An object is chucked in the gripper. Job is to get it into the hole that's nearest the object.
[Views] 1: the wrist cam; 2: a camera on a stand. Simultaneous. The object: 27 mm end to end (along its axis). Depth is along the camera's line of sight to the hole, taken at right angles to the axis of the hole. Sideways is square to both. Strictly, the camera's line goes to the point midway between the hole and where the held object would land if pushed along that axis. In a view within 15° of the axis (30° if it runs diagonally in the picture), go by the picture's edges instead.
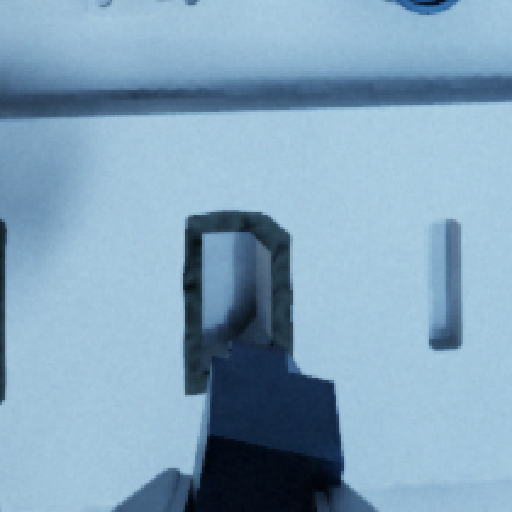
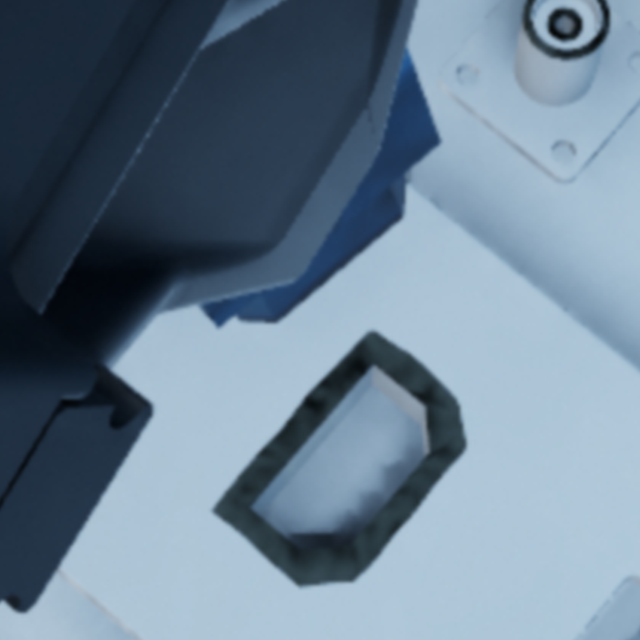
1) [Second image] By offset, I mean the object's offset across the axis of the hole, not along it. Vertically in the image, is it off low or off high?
High

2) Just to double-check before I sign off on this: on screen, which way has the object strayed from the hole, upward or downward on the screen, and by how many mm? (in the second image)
Upward, 8.9 mm

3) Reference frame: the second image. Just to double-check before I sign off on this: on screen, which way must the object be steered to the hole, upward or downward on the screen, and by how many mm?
Downward, 8.9 mm

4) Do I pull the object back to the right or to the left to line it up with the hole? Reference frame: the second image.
right

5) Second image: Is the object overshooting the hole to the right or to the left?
left

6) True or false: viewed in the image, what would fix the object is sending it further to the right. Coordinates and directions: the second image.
True

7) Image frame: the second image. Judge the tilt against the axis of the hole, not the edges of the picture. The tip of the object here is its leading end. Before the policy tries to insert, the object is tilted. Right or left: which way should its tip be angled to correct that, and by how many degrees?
Left, 10.5 degrees

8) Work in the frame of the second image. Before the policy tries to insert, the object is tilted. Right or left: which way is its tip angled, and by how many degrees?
Right, 10.5 degrees

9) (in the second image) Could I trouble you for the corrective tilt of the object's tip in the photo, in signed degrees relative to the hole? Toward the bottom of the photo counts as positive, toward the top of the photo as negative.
-6.5°
